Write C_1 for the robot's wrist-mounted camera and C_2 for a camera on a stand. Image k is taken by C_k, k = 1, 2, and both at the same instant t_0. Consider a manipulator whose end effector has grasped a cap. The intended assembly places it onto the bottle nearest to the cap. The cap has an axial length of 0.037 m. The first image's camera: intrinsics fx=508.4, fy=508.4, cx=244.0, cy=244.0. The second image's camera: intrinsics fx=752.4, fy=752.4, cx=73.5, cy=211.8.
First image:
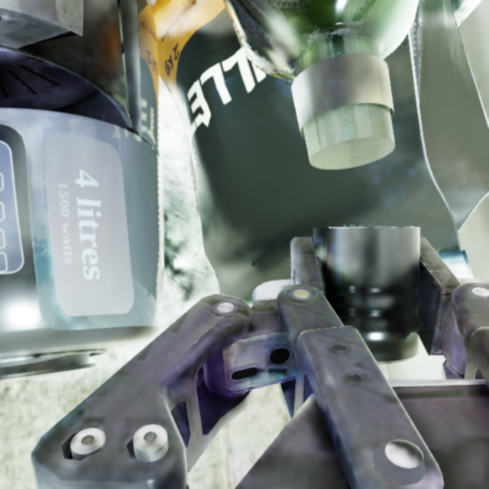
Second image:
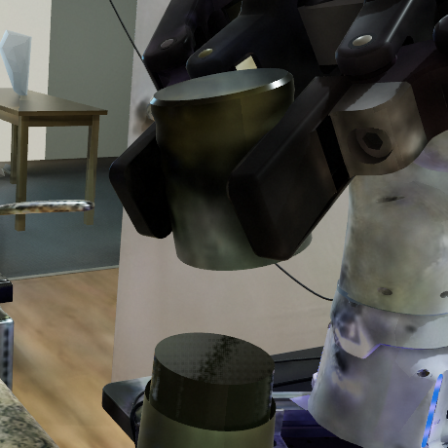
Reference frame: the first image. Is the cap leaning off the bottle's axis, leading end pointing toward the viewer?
Yes

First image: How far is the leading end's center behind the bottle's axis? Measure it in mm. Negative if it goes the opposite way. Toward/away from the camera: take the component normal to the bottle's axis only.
-8.0

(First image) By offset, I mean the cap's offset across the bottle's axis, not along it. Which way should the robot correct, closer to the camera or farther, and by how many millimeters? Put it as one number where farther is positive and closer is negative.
+8.0 mm
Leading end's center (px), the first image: (365, 227)
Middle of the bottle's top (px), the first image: (351, 154)
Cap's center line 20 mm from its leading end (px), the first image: (365, 293)
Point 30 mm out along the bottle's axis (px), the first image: (367, 244)
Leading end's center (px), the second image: (242, 243)
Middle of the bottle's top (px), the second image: (213, 356)
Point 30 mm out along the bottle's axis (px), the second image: (227, 232)
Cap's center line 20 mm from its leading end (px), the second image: (230, 160)
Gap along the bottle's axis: 25.9 mm
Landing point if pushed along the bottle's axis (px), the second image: (231, 346)
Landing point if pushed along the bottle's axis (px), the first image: (351, 146)
